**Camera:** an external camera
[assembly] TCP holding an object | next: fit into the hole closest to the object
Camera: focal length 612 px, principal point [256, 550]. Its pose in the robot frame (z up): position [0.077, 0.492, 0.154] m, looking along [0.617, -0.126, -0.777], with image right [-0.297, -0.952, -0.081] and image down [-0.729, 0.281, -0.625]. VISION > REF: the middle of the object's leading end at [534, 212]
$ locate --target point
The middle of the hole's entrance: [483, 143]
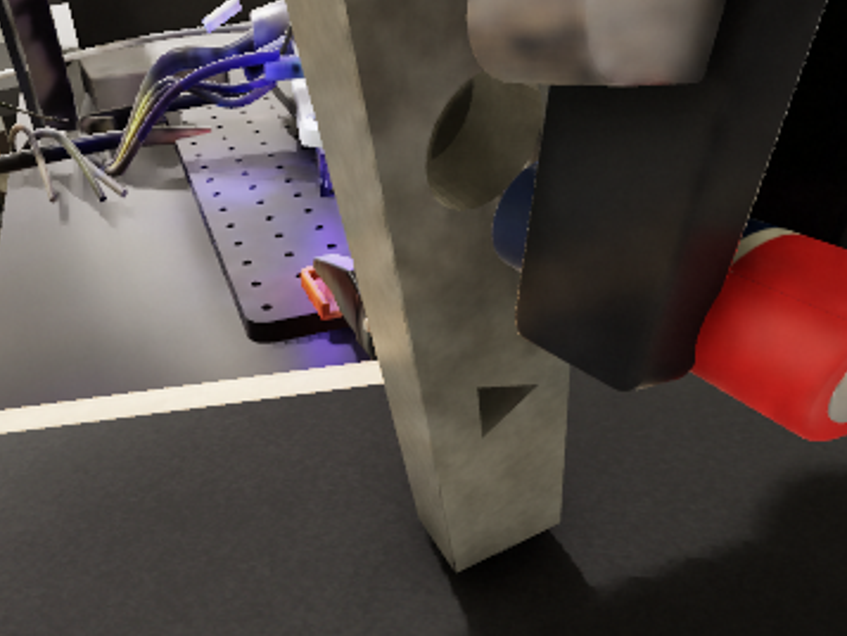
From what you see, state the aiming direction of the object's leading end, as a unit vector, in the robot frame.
[0.99, -0.01, -0.11]

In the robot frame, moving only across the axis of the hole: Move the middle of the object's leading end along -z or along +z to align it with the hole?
+z

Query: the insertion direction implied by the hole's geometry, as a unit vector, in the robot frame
[1.00, 0.00, 0.00]

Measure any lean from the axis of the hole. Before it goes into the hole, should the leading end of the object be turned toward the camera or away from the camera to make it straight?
toward

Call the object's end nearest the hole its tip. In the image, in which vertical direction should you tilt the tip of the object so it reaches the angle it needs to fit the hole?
Up

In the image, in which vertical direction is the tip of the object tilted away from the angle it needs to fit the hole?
Down

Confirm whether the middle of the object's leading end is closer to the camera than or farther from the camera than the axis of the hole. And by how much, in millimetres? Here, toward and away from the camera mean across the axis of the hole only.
4 mm farther
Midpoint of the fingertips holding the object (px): [653, 334]
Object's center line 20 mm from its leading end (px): [635, 258]
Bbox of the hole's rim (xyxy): [425, 65, 541, 209]
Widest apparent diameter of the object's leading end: 122 px
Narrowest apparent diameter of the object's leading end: 76 px
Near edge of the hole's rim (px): [440, 114]
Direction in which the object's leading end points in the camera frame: [-0.28, -0.66, 0.70]
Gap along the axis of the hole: 13 mm
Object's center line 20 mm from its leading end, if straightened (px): [630, 276]
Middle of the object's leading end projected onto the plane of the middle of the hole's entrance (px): [487, 180]
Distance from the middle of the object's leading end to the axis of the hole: 6 mm
